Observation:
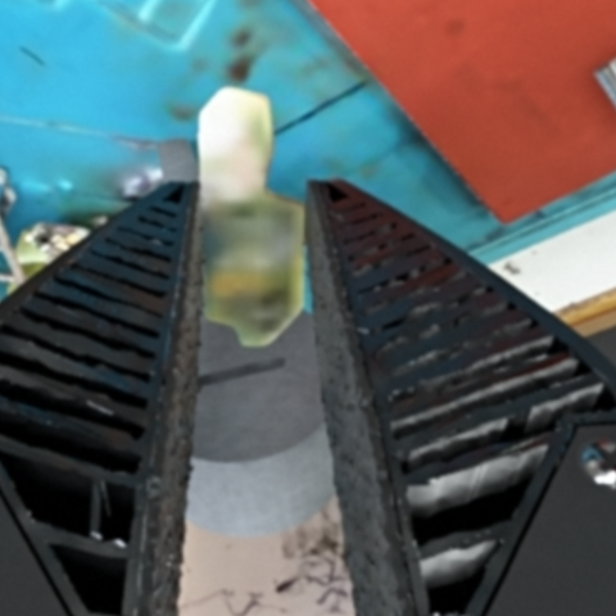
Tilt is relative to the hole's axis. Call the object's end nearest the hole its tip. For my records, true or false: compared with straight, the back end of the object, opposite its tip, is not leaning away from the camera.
False

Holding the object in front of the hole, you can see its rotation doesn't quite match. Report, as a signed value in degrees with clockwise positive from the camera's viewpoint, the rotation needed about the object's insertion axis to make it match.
-7.8 degrees

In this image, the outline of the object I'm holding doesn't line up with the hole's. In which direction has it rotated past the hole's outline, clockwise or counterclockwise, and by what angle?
Clockwise, 7.8°.

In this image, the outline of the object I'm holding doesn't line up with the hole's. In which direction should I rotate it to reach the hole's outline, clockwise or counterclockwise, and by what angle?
Counterclockwise, 7.8°.

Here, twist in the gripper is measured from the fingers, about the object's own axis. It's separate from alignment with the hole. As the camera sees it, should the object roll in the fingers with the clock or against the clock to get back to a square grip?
with the clock

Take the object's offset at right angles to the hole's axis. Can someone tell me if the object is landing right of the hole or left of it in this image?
It's landing right of it.

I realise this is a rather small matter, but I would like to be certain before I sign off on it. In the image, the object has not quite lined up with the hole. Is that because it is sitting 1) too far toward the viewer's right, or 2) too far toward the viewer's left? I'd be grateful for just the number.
1
